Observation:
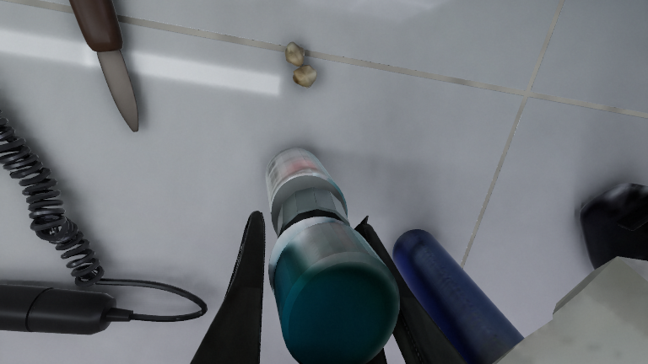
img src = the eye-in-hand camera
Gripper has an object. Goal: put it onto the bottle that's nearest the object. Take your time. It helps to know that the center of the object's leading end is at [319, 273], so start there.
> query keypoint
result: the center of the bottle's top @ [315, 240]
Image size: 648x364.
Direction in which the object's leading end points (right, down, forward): [-0.22, -0.30, 0.93]
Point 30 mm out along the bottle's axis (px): [325, 291]
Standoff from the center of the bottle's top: 19 mm
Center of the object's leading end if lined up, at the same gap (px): [321, 270]
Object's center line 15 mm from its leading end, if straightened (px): [324, 305]
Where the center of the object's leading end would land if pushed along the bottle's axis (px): [314, 242]

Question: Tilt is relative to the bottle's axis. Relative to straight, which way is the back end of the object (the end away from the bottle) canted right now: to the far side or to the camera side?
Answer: Camera side

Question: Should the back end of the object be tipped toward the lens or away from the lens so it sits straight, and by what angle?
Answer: Away from the lens, 2°

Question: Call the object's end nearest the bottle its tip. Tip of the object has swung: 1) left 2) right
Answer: 1

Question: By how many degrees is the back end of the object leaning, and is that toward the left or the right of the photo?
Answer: 6°, toward the right.
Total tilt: 6°
